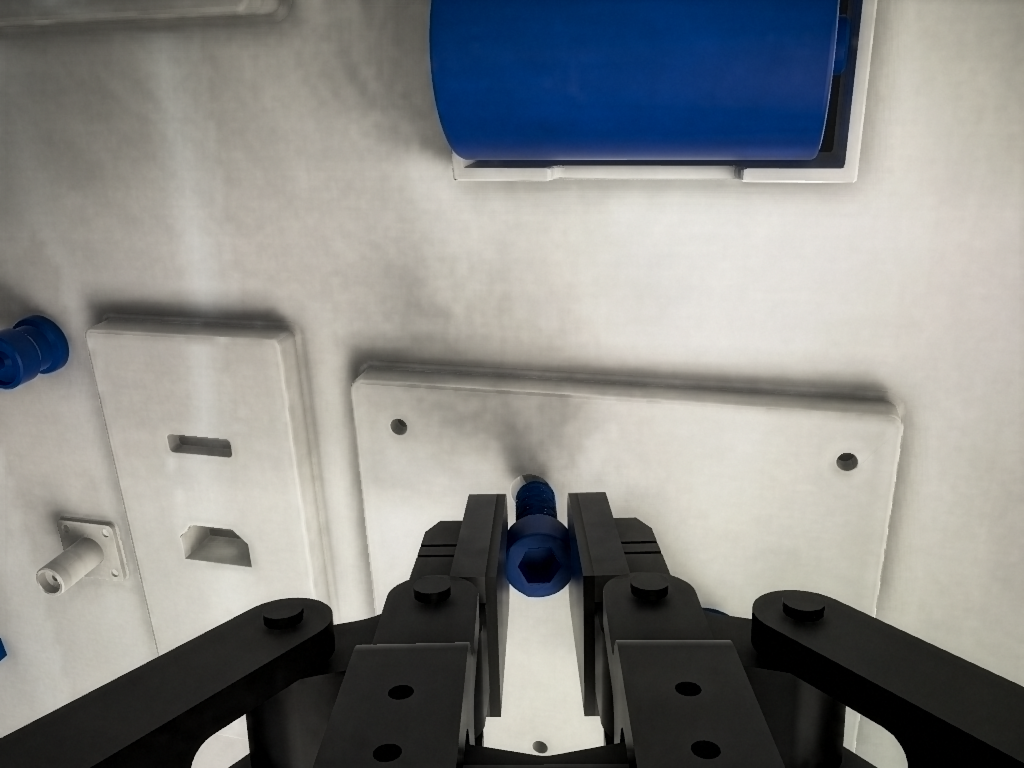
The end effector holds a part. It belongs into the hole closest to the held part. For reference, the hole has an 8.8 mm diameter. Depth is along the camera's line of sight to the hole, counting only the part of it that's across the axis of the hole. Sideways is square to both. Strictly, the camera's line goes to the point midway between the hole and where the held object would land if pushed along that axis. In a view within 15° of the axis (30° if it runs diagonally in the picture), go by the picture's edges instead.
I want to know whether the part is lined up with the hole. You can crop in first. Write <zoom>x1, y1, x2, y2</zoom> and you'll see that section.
<zoom>420, 430, 610, 620</zoom>
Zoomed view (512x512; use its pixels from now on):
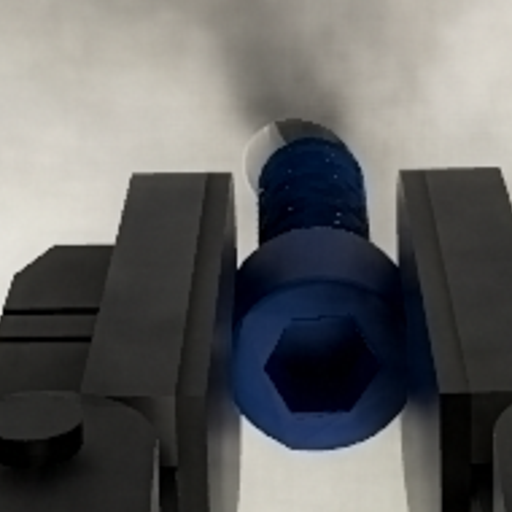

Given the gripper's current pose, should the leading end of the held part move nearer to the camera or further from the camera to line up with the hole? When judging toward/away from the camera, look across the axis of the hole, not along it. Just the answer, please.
further

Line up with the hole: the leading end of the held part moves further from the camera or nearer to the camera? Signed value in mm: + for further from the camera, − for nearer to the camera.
2.4

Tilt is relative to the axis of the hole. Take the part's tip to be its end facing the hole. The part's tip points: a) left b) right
a

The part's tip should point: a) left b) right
b

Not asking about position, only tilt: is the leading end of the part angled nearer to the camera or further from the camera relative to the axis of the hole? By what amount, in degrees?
further, 10 degrees

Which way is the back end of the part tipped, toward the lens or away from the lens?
Toward the lens

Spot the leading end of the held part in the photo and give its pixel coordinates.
[311, 185]

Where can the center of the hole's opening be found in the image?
[300, 171]

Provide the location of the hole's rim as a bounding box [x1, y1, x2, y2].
[245, 122, 355, 220]

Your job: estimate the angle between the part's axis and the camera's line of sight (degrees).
24 degrees

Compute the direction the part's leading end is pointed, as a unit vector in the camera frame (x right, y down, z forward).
[0.00, -0.29, 0.96]

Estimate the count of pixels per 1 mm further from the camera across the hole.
10.9

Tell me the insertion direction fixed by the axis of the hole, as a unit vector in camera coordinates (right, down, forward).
[0.25, -0.36, 0.90]

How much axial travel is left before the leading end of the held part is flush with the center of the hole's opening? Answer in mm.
4.9 mm

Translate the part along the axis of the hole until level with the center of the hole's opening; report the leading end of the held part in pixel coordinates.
[325, 154]

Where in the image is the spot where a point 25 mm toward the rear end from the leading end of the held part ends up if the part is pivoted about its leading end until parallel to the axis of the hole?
[226, 367]

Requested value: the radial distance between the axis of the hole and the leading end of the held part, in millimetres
2.7 mm
